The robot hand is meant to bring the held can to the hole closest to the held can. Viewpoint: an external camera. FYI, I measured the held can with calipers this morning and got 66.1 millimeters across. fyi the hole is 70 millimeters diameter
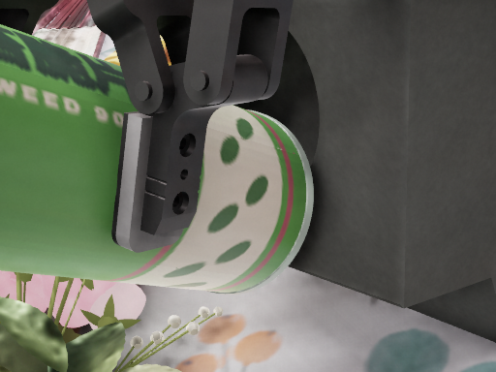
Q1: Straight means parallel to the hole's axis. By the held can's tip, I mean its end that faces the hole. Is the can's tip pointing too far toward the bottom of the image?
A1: Yes

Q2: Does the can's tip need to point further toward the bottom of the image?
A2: No

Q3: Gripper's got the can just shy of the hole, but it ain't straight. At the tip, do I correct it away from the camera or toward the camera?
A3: Toward

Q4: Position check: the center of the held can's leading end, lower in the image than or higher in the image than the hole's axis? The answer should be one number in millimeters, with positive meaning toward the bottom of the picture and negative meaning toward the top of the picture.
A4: 32

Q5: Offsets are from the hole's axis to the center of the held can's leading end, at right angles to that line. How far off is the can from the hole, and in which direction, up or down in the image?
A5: 32 mm down
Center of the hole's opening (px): x=253, y=107
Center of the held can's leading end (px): x=234, y=201
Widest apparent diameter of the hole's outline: 192 px
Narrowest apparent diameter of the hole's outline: 120 px
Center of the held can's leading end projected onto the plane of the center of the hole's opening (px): x=267, y=194
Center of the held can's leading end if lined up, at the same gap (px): x=219, y=112
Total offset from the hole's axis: 32 mm
